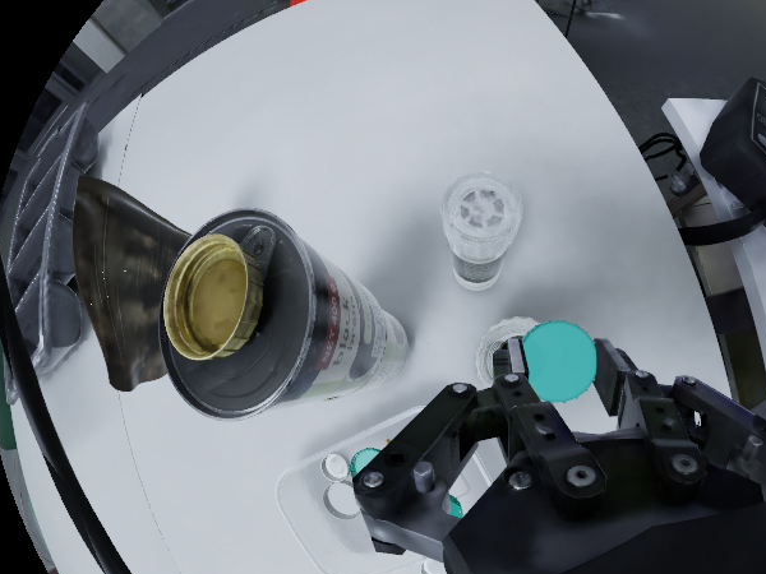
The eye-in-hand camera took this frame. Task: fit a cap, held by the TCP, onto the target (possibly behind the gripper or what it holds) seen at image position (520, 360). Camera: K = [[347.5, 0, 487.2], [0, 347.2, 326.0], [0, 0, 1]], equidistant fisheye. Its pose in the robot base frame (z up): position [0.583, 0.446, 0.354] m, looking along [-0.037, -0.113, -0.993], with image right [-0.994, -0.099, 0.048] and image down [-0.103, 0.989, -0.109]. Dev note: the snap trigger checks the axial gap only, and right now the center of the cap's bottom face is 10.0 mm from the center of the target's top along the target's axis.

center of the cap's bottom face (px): (555, 361)
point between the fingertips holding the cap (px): (555, 358)
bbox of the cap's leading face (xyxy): [515, 320, 593, 402]
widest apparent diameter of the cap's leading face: 81 px
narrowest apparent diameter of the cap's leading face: 78 px
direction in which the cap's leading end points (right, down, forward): [0.02, 0.09, 1.00]
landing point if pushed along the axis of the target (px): (550, 361)
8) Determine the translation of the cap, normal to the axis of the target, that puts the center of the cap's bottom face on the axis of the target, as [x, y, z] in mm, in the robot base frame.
[16.1, 1.0, 0.0]
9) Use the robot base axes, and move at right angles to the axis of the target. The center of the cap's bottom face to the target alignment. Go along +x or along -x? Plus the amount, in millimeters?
+x, 16.1 mm
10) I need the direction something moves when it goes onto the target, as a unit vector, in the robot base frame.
[0.00, 0.00, -1.00]
